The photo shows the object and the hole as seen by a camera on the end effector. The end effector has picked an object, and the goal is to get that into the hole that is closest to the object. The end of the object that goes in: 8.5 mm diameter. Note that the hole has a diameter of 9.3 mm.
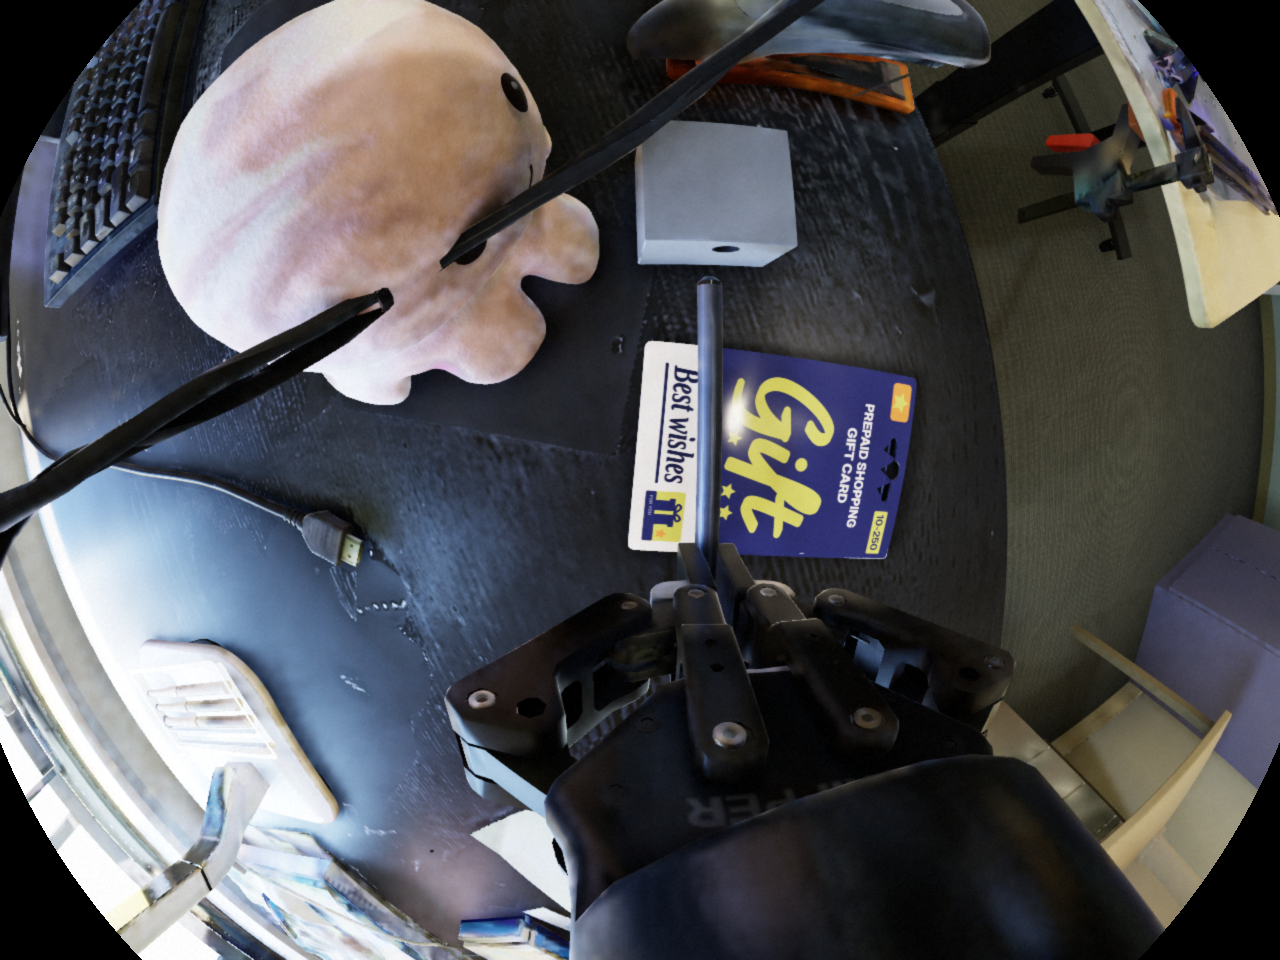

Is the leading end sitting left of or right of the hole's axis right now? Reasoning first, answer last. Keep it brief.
Leading end at (709, 276), hole at (725, 249)
Gap along the axis ≈ 13.2 mm
Pushed straight in, it lands at (707, 239)
Its miss has a component of 17.2 px left
Scale that way ≈ 2.82 px/mm
Offset = 17.2 / 2.82 = 6.1 mm
So: Left
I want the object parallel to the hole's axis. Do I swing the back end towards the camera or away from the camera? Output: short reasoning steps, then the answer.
If it were straight, the object would be seen about 80° from end-on
It's seen about 75° from end-on
Its back end leans 80 - 75 = 5° towards the camera, so its leading end points away from the camera
So: Away
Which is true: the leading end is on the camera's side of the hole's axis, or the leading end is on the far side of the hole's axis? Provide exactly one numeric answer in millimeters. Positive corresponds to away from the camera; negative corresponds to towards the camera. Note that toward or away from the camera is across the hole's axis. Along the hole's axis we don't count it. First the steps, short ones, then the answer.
Leading end at (709, 276), hole at (725, 249)
Gap along the axis ≈ 13.2 mm
Pushed straight in, it lands at (707, 239)
Its miss has a component of 10.2 px towards the camera
Scale that way ≈ 0.67 px/mm
Offset = 10.2 / 0.67 = 15.2 mm
So: -15.2
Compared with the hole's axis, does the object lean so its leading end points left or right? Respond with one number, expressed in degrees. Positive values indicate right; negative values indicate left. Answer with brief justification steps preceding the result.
Leading end at (709, 276)
50 mm back along its center line: (710, 422)
If it were straight, that would be at (712, 421)
The difference has a component of 2.4 px left
At about 2.95 px/mm, that's 2.4 / 2.95 = 0.8 mm
Its back end leans asin(0.8 / 50) = 1° that way, so its leading end points right
So: +1
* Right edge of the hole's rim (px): (738, 249)
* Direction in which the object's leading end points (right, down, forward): [0.00, -0.99, -0.16]
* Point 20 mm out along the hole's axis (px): (727, 301)
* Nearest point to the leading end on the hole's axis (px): (727, 283)
